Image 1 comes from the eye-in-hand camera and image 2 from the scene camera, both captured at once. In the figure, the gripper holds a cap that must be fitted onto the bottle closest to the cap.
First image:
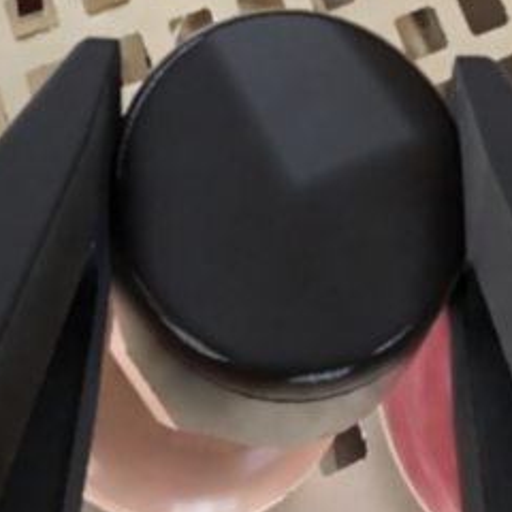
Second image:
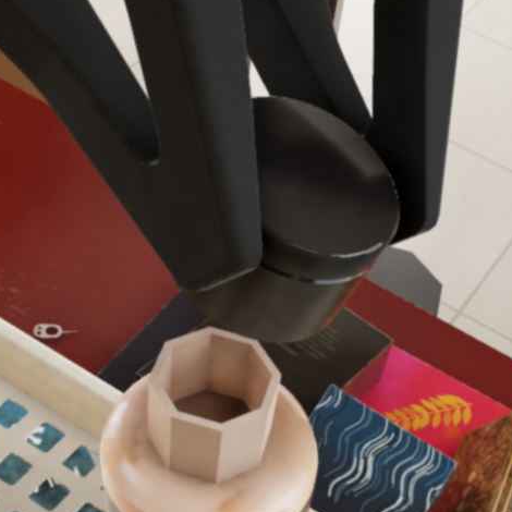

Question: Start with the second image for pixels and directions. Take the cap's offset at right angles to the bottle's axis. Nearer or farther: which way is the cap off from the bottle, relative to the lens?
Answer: Nearer

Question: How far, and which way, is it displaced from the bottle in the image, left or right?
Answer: 4.0 mm right

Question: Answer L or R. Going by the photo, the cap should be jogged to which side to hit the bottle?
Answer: L

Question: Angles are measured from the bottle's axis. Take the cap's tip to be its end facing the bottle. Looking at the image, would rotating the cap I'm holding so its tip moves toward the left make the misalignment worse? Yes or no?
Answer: Yes

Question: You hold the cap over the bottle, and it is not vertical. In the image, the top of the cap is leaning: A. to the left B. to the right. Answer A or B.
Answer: B

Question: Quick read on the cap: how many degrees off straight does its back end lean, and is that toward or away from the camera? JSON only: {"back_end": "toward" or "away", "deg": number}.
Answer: {"back_end": "toward", "deg": 4}
